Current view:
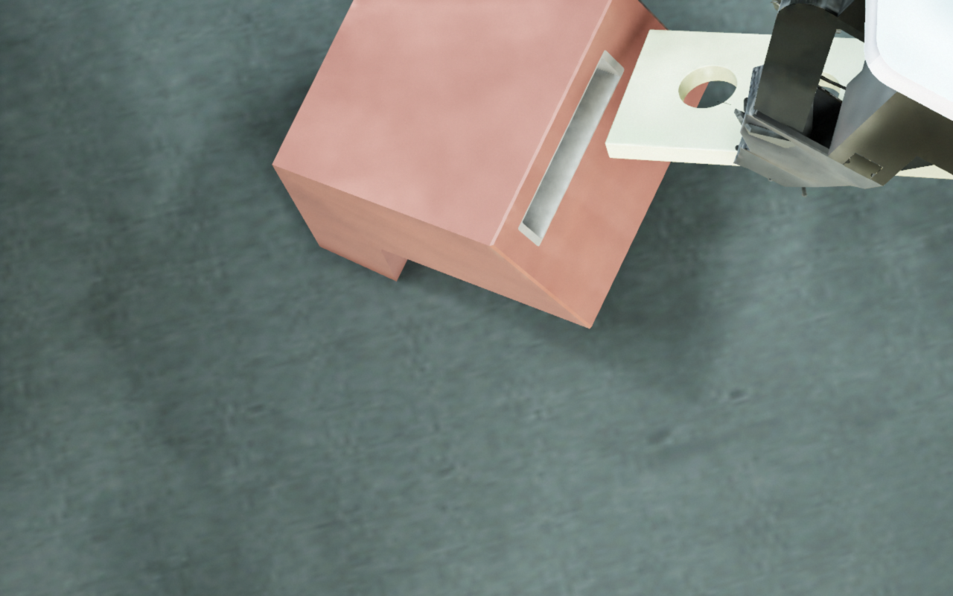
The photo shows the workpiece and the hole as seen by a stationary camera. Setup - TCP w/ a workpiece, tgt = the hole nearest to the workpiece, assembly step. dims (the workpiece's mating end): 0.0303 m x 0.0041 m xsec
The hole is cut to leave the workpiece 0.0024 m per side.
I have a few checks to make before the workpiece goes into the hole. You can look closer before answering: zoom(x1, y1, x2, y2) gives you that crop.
zoom(450, 0, 810, 360)
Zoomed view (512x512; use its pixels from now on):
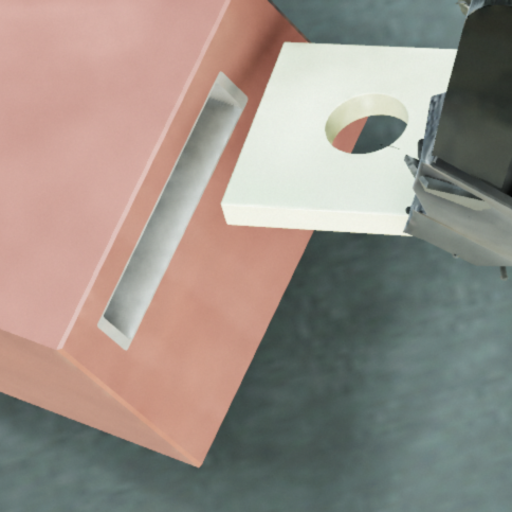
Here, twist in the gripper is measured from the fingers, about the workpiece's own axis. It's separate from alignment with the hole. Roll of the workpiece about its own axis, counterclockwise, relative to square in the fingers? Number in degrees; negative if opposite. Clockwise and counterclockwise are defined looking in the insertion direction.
-3
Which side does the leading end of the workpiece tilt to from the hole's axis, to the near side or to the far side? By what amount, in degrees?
Near side, 9°
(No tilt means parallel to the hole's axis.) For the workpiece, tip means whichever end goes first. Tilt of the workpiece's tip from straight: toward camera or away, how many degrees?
Toward, 9°
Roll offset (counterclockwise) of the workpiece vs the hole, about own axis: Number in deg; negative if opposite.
-23
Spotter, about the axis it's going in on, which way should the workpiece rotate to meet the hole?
Counterclockwise
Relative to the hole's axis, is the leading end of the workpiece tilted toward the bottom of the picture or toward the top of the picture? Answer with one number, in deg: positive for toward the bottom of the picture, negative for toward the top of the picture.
15
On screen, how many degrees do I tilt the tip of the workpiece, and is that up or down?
15°, up
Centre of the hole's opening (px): [173, 211]
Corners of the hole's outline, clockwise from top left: [216, 81], [242, 107], [130, 340], [102, 316]
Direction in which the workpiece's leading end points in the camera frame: [-0.92, -0.07, 0.38]
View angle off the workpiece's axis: 70°
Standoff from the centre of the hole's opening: 8.5 mm
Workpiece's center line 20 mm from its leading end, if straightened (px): [380, 174]
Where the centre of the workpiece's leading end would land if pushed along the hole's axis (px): [202, 114]
